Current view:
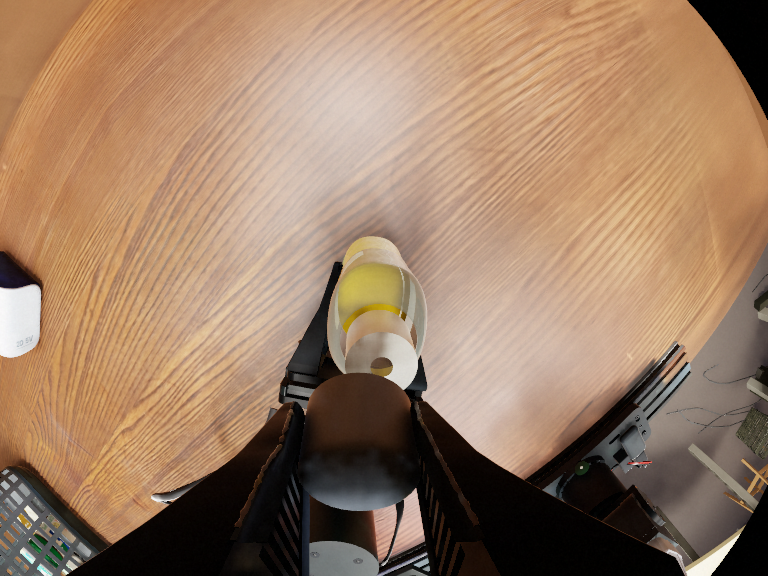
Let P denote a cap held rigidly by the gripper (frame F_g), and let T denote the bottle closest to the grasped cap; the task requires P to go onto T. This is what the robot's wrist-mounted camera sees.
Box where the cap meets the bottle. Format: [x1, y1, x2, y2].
[250, 270, 530, 550]
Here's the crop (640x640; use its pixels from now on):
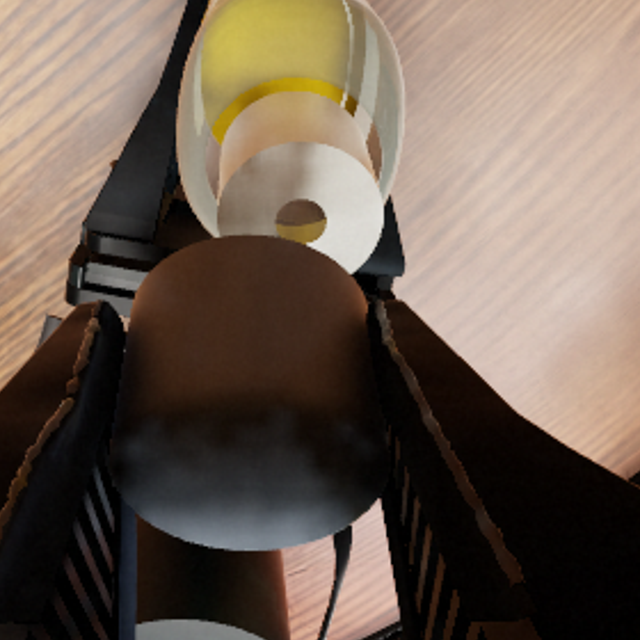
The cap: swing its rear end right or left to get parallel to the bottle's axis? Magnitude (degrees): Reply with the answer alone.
Right, 0.4°
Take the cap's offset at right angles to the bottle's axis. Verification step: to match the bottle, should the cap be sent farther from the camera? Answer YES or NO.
NO
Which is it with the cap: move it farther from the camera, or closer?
Move it closer to the camera, 5.3 mm.
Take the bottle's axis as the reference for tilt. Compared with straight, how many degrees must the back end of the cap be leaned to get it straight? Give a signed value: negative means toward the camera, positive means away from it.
-8.5°
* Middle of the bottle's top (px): (301, 222)
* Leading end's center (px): (250, 329)
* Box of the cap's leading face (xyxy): [130, 234, 369, 406]
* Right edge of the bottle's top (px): (385, 217)
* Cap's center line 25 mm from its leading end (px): (249, 477)
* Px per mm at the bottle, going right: 6.4
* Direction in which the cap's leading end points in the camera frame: [-0.05, -0.38, 0.92]
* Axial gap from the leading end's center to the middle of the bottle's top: 2.12 cm
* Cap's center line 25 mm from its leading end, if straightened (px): (249, 456)
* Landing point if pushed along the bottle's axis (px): (251, 253)
